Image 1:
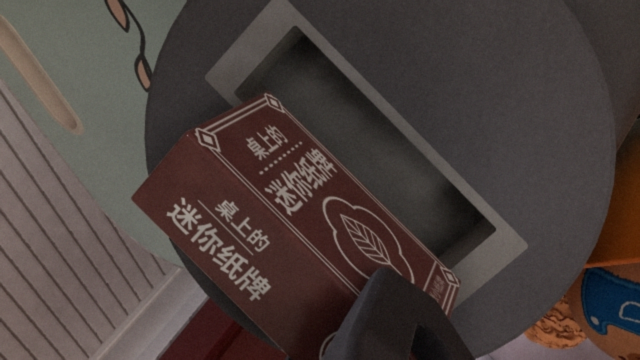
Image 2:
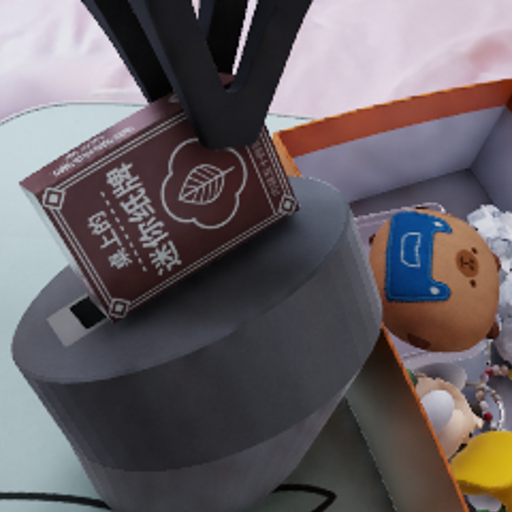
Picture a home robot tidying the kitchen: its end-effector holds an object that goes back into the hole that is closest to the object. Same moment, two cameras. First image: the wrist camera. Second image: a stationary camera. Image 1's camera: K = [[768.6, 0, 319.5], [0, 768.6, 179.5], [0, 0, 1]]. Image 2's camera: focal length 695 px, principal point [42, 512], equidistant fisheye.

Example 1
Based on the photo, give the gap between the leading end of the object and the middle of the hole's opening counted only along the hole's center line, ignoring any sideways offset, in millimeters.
3 mm

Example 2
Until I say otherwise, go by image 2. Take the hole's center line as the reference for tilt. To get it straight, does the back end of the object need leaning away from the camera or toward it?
Away from the camera

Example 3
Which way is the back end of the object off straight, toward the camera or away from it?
Toward the camera, by 4.4°.

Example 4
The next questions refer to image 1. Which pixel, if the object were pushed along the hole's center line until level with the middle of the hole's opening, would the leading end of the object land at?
[340, 208]

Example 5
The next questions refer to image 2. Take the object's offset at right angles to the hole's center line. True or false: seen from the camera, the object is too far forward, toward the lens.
True

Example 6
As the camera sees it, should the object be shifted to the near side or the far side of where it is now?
the far side

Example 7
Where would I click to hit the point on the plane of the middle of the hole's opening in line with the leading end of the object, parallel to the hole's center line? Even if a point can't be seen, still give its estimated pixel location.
[199, 262]

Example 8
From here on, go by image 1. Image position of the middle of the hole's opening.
[362, 159]

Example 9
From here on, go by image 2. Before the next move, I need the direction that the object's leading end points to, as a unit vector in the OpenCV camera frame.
[0.50, 0.62, 0.61]

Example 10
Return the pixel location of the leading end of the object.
[195, 254]

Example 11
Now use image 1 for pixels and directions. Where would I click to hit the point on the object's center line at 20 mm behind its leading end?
[311, 243]

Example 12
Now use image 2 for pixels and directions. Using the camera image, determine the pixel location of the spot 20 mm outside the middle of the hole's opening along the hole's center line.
[139, 203]

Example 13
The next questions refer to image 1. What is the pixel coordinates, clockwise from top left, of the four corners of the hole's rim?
[295, 24], [497, 229], [427, 289], [232, 92]

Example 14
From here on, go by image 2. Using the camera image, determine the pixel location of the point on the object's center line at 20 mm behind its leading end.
[165, 193]

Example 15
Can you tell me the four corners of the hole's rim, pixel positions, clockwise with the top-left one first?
[68, 308], [242, 203], [277, 216], [86, 330]

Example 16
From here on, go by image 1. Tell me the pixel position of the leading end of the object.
[338, 211]

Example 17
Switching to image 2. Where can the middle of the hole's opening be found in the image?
[170, 261]

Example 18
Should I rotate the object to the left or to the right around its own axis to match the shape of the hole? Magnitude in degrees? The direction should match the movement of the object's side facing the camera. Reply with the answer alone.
left, 1.0°

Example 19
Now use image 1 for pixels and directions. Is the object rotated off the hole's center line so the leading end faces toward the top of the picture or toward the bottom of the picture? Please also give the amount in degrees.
up, 2.8°

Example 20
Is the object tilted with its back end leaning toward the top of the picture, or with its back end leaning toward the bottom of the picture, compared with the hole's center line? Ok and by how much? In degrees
down, 2.8°
